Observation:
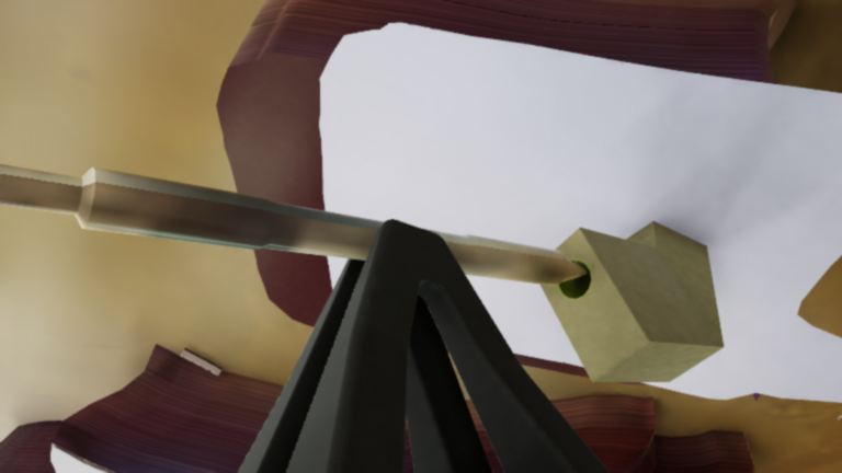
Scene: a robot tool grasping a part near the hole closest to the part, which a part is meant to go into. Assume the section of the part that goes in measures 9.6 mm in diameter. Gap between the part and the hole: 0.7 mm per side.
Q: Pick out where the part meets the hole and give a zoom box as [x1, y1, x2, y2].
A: [480, 190, 640, 350]
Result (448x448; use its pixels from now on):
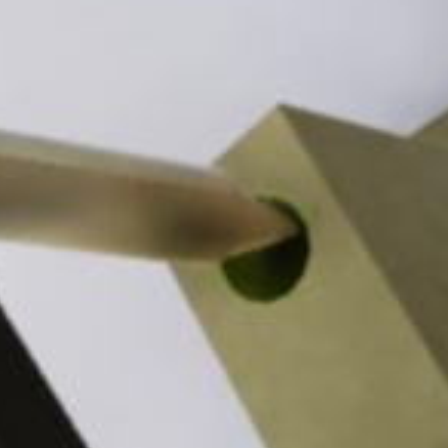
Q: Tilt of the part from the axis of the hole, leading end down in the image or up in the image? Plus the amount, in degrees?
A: 1 degree up
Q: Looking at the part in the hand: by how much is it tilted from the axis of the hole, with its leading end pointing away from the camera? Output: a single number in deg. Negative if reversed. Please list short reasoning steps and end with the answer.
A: Leading end at [293, 230]
30 mm back along its center line: [81, 198]
If it were straight, that would be at [97, 192]
The difference has a component of 14.6 px away from the camera
At about 8.59 px/mm, that's 14.6 / 8.59 = 1.7 mm
Its tail end leans asin(1.7 / 30) = 3° that way, so its leading end points towards the camera
Answer: -3
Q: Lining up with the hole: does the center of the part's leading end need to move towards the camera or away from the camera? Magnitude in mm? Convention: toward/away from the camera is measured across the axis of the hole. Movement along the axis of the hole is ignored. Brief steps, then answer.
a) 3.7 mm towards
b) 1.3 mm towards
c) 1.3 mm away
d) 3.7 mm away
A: Leading end at [293, 230], hole at [263, 249]
Gap along the axis ≈ 0.8 mm
Pushed straight in, it lands at [298, 231]
Its miss has a component of 31.1 px towards the camera
Scale that way ≈ 8.43 px/mm
Offset = 31.1 / 8.43 = 3.7 mm
Answer: d
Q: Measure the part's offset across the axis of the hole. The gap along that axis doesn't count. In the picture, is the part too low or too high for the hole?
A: It's too high in the picture.
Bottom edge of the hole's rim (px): [254, 302]
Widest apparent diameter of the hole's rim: 107 px
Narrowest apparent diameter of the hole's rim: 89 px
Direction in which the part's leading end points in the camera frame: [0.79, 0.13, 0.60]
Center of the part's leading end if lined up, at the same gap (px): [258, 248]
